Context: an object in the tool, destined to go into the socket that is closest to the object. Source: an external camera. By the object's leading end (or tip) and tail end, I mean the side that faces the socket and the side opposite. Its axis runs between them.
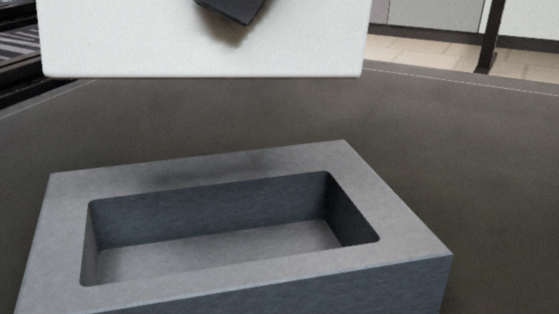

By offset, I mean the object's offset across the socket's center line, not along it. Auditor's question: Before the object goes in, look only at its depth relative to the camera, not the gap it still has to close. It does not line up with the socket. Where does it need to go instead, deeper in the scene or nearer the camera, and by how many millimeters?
Nearer the camera, 9.7 mm
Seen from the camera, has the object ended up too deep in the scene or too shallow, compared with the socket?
Too deep
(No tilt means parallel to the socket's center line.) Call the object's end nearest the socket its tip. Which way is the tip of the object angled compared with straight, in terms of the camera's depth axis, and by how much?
Toward the camera, 7°
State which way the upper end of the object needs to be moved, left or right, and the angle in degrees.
Left, 5 degrees
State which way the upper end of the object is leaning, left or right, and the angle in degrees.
Right, 5 degrees
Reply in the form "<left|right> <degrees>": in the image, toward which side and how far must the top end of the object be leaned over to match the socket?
left 5
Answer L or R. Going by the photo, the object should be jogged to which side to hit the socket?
R
